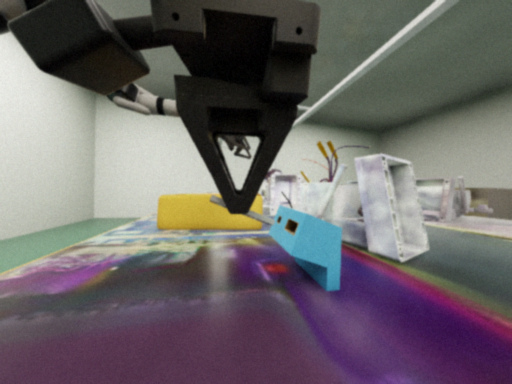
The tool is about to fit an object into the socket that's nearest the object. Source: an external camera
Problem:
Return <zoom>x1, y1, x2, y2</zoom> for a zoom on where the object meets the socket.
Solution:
<zoom>210, 180, 310, 280</zoom>
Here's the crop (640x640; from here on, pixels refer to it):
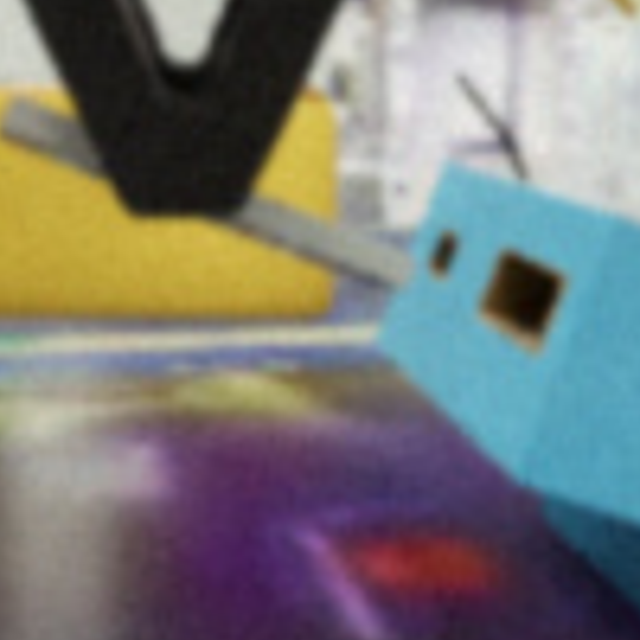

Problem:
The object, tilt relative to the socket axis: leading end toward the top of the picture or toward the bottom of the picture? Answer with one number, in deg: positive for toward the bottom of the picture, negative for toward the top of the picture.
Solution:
1

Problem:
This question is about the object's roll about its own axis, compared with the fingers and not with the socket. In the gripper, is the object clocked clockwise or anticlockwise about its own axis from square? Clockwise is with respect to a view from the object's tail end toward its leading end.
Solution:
Anticlockwise

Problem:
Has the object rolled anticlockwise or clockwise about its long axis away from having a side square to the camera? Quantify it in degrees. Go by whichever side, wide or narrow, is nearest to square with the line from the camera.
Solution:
Unclear from this view: probably between 15° clockwise and 16° anticlockwise. A closer look or another angle would help.

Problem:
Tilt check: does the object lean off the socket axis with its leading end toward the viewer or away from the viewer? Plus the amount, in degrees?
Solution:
Toward, 1°

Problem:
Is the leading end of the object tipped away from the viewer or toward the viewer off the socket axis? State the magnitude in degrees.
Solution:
Toward, 1°

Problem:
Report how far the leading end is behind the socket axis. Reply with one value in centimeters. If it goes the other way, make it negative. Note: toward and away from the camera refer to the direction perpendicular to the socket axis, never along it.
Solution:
0.2

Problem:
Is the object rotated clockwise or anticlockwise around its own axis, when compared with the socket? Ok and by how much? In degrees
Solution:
Hard to tell from this view: somewhere between 9° clockwise and 22° anticlockwise. I'd look again from closer, or from another side.

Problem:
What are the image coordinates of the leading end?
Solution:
(393, 273)

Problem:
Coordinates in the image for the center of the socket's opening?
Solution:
(519, 297)

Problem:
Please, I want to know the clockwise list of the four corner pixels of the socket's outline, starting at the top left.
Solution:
(504, 250), (564, 278), (536, 351), (479, 314)

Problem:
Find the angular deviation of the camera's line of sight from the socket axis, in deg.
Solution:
62°

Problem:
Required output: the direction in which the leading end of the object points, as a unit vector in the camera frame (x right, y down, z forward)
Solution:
[0.90, 0.39, 0.20]

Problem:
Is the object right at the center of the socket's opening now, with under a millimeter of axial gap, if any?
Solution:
No

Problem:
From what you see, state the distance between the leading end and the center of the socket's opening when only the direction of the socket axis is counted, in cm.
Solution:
1.8 cm

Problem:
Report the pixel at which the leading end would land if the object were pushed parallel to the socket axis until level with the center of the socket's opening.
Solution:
(506, 315)
